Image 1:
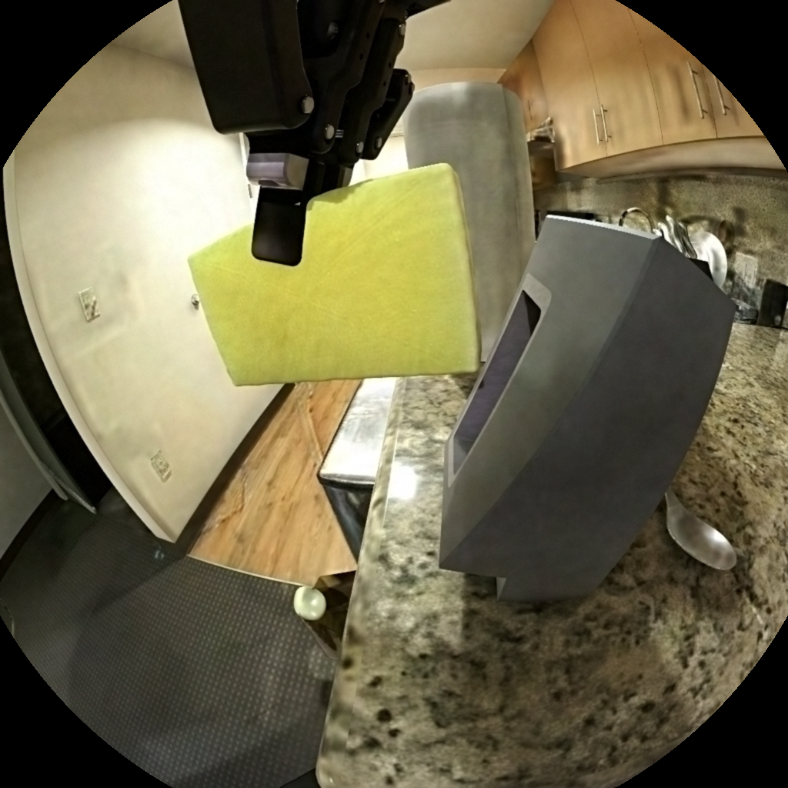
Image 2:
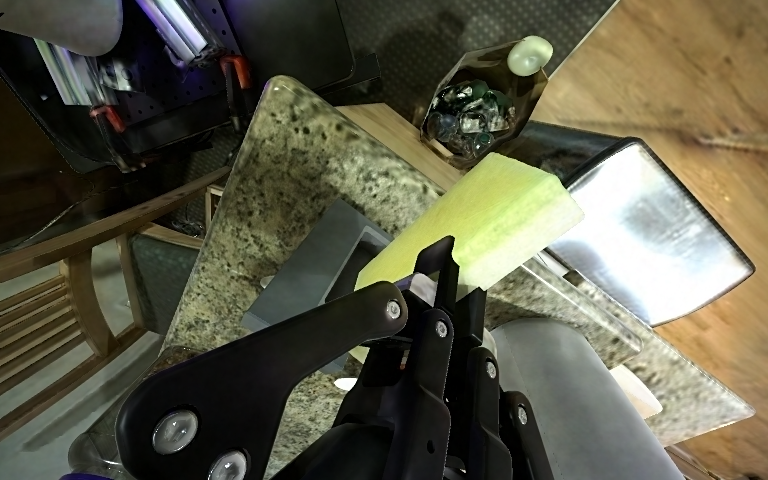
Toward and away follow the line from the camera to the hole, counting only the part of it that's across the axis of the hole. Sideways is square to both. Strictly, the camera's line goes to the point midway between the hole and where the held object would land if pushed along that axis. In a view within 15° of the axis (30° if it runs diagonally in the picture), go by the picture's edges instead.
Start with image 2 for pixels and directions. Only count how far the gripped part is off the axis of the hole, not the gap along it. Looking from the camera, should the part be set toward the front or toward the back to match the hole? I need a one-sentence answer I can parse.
It should be set toward the back.
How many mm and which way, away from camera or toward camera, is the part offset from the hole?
30 mm toward the camera.
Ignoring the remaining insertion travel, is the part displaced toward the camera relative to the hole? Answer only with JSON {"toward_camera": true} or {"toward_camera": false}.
{"toward_camera": true}
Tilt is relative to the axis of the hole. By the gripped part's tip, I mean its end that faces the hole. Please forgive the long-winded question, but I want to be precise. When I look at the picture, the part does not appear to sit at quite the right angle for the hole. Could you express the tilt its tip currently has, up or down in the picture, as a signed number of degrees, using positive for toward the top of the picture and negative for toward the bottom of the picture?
-5°
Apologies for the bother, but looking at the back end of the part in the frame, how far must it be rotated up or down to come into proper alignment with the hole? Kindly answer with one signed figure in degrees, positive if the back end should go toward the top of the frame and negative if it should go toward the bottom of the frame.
-5°
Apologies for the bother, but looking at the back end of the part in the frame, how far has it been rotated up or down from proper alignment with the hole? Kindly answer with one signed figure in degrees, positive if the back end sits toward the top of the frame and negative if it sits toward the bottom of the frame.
+5°
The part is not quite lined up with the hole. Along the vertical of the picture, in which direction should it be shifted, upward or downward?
Upward
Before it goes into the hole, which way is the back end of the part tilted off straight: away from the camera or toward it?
The back end is tilted 27° away from the camera.
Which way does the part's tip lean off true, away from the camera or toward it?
Toward
